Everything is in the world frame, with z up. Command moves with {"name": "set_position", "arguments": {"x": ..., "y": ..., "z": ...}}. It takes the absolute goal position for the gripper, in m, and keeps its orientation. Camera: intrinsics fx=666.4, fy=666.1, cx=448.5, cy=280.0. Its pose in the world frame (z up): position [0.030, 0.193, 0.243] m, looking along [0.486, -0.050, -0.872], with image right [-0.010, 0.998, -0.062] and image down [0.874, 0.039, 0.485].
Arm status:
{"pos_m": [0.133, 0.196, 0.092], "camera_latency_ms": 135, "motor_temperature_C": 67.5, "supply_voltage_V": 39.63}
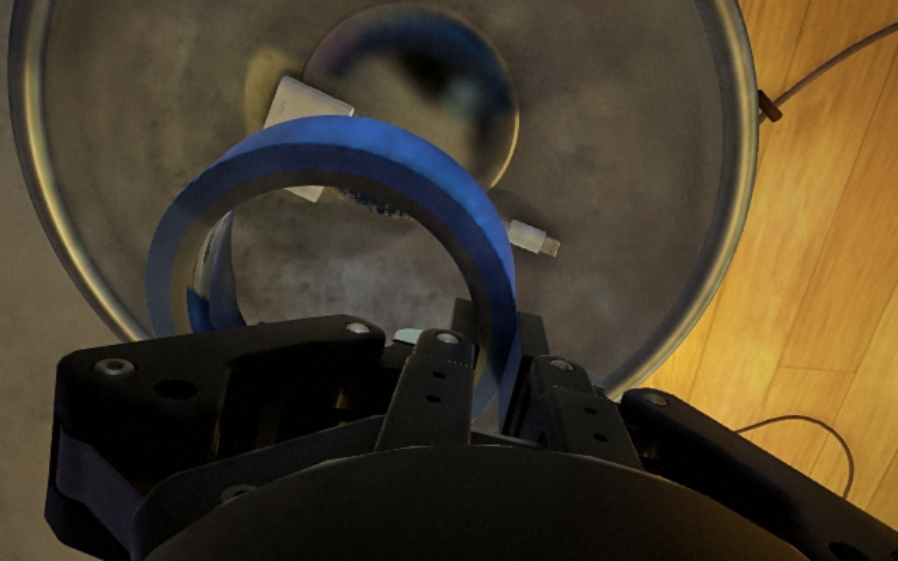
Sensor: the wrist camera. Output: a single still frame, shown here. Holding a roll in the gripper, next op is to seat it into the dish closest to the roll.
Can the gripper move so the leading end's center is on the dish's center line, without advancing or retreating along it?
{"name": "set_position", "arguments": {"x": 0.108, "y": 0.205, "z": 0.092}}
